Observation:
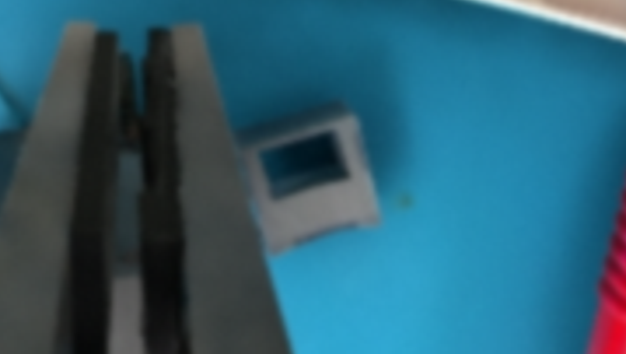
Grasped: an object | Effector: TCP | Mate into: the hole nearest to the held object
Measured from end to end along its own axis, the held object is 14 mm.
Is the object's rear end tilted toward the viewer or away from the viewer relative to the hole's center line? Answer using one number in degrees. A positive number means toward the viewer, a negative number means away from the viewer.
0

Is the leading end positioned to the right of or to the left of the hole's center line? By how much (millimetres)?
right, 0.4 mm

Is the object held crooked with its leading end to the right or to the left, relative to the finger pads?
right

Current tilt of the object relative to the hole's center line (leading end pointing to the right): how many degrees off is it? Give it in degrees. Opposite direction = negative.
0

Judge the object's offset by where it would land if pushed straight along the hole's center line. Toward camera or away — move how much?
1.9 mm away from the camera.

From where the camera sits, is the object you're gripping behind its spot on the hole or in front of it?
In front

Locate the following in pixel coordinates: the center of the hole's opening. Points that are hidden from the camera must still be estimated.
(142, 255)

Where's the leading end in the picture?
(134, 152)

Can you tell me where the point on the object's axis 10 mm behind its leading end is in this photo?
(126, 81)

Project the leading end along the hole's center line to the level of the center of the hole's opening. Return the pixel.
(146, 261)
